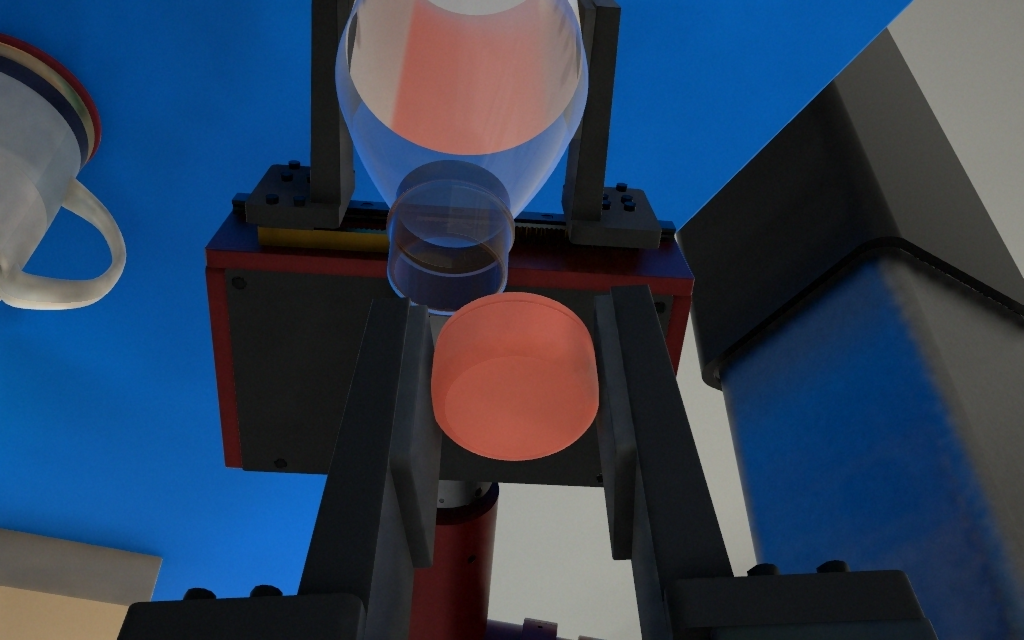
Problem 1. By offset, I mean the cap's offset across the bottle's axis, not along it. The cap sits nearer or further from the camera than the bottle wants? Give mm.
Nearer, 5.3 mm.
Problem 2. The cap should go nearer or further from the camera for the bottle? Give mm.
Further, 5.3 mm.
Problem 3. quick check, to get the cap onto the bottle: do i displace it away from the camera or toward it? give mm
away from the camera, 5.3 mm
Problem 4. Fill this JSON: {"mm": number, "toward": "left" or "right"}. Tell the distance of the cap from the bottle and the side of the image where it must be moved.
{"mm": 13.8, "toward": "left"}
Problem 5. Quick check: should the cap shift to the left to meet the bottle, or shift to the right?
It should shift to the left.
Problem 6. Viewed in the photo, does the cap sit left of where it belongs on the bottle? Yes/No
No
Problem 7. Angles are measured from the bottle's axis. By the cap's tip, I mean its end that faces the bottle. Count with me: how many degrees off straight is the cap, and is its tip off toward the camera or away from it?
10 degrees, away from the camera.
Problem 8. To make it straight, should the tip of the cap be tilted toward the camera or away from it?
The tip should be tilted 10° toward the camera.
